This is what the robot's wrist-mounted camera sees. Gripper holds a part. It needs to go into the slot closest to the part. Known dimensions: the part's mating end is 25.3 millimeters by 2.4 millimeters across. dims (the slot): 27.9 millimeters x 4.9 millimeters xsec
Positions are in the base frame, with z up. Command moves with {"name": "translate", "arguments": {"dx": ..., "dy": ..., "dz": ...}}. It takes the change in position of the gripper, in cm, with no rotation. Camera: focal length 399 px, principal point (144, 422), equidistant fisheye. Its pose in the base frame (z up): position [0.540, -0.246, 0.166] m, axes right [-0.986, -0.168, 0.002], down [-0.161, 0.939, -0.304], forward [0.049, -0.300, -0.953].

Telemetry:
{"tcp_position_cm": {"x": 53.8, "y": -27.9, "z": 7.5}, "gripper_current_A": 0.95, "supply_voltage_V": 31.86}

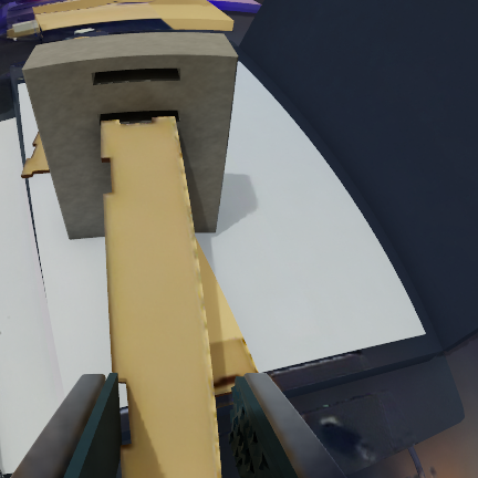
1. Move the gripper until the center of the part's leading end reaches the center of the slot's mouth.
{"name": "translate", "arguments": {"dx": 0.0, "dy": -0.2, "dz": 0.0}}
